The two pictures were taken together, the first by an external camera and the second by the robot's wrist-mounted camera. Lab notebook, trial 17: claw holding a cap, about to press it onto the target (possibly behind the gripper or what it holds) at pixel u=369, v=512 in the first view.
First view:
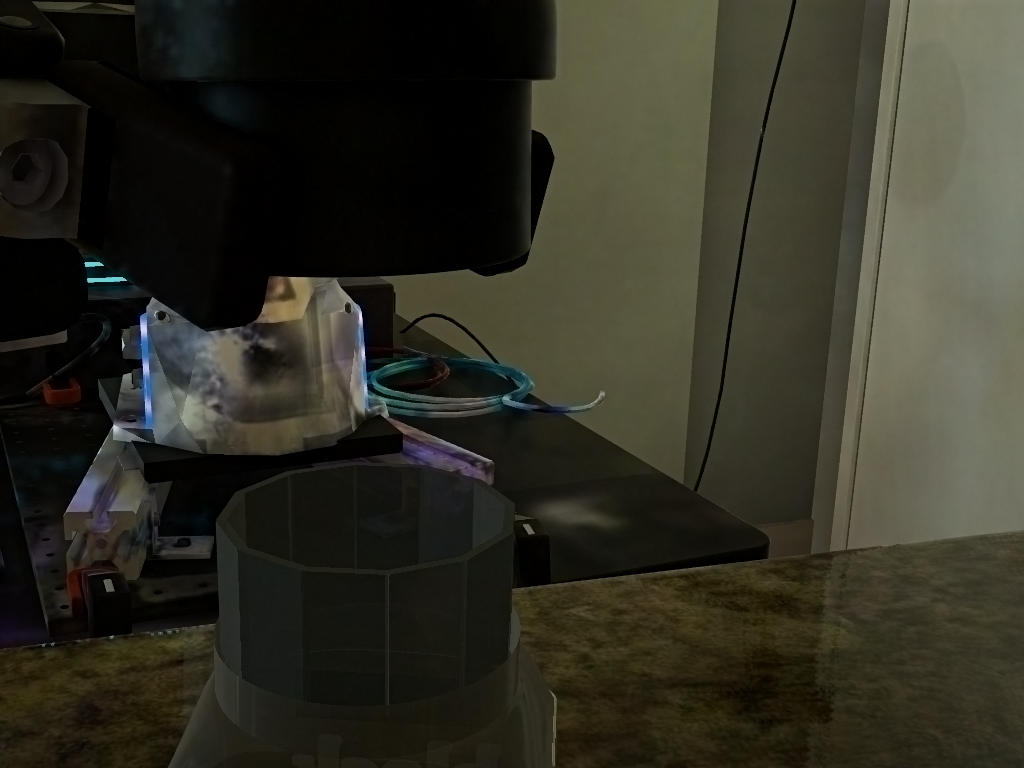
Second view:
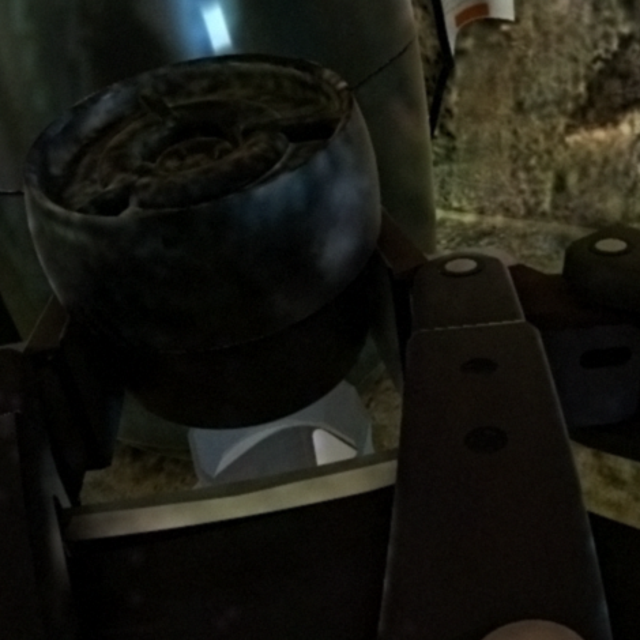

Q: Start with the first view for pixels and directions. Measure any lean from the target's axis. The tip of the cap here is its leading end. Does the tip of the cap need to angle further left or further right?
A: Further left
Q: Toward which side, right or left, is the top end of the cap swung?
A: left
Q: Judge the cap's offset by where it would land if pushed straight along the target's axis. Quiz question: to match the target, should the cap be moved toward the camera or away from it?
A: Toward it
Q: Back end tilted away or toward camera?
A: away
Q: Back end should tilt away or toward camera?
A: toward
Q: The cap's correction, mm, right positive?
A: 1.6 mm
